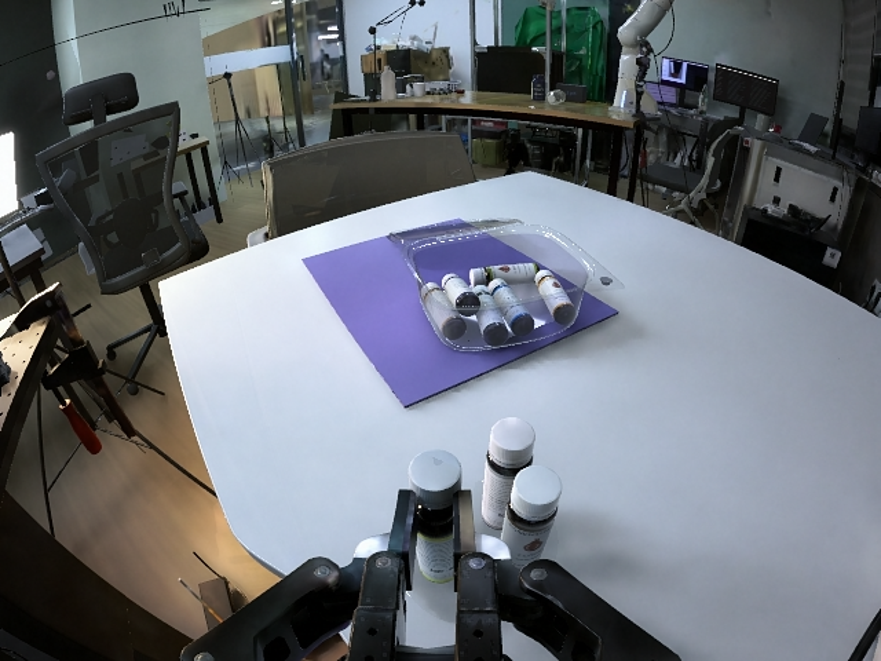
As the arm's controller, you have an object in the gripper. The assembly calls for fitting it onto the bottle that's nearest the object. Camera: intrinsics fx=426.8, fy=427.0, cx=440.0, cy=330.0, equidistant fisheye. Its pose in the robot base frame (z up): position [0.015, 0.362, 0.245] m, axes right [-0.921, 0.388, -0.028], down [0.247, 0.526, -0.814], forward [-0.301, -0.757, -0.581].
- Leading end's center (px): (435, 488)
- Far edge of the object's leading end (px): (434, 467)
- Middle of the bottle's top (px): (436, 503)
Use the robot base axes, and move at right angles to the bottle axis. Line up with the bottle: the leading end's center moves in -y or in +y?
+y
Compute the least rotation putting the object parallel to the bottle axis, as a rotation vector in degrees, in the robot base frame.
[0, 1, 0]
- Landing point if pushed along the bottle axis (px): (436, 499)
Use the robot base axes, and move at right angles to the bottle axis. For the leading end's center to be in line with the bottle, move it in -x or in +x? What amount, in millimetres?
+x, 1 mm
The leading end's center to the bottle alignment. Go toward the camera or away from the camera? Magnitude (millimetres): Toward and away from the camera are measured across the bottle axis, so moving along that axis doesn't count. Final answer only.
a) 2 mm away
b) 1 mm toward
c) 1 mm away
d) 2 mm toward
d
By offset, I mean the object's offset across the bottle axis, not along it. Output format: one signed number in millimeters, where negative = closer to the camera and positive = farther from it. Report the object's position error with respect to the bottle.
2
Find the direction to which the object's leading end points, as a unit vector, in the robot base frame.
[0.01, -0.01, -1.00]
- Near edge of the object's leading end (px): (437, 509)
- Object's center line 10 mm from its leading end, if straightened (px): (434, 474)
